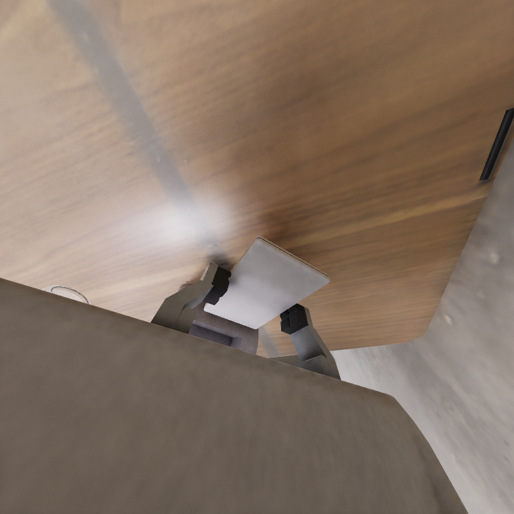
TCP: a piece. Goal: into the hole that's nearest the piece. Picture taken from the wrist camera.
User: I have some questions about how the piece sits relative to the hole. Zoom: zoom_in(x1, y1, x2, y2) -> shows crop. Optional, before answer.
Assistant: zoom_in(130, 210, 330, 410)
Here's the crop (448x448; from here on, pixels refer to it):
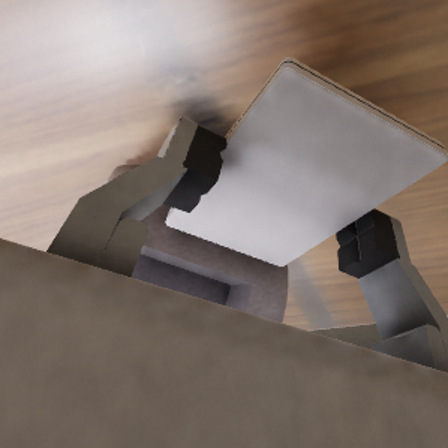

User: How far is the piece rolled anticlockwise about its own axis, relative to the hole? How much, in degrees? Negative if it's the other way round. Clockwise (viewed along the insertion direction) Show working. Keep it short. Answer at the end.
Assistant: Across its leading end, its midline runs from (165, 218) to (279, 261)
Matched to the hole, that would run from (166, 216) to (279, 263)
So it's rolled about 2° anticlockwise
So: 2

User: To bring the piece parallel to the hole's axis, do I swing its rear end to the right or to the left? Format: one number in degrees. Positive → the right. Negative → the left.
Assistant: -10

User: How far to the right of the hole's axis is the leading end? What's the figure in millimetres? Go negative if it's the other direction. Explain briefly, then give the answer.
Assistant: Leading end at (226, 241), hole at (180, 276)
Gap along the axis ≈ 9.1 mm
Pushed straight in, it lands at (219, 243)
Its miss has a component of 34.9 px to the right
Scale that way ≈ 2.52 px/mm
Offset = 34.9 / 2.52 = 13.8 mm
So: 13.8

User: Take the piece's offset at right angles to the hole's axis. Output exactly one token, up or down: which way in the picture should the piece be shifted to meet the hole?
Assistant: down

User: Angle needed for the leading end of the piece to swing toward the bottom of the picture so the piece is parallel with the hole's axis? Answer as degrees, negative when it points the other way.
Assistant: -17

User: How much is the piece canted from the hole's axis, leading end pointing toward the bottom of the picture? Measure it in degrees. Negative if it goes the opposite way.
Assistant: 17

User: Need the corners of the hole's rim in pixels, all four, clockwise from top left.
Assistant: (113, 234), (252, 283), (244, 315), (96, 267)

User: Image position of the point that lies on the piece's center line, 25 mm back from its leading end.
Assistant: (260, 211)

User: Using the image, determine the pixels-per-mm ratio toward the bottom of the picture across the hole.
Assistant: 3.0

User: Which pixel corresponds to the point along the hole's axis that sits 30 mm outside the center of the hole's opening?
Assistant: (200, 272)

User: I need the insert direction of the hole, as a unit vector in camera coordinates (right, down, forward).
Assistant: [-0.44, 0.44, 0.78]

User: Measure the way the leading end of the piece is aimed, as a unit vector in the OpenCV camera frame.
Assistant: [-0.57, 0.63, 0.53]

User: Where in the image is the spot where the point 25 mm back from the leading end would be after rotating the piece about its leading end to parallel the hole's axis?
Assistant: (249, 231)
